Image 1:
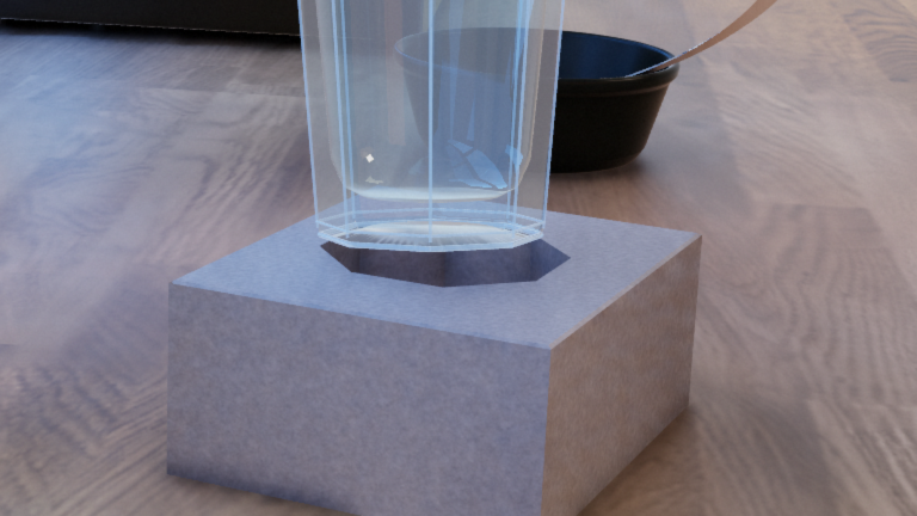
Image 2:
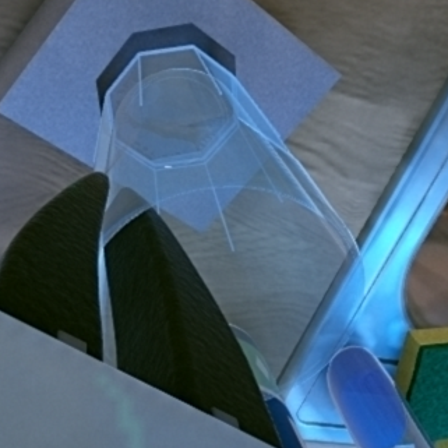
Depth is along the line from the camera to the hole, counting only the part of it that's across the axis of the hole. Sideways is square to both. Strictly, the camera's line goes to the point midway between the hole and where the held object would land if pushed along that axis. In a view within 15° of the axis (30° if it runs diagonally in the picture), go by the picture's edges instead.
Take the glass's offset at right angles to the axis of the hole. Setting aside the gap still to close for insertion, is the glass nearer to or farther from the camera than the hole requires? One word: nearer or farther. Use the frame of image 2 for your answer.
farther
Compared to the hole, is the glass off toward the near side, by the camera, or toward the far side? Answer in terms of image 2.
Toward the far side, 4.4 mm.
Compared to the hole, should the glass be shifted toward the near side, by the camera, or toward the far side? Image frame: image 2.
Toward the near side, 4.4 mm.
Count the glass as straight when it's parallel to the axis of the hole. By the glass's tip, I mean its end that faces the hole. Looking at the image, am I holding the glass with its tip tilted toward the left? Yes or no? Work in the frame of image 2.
No
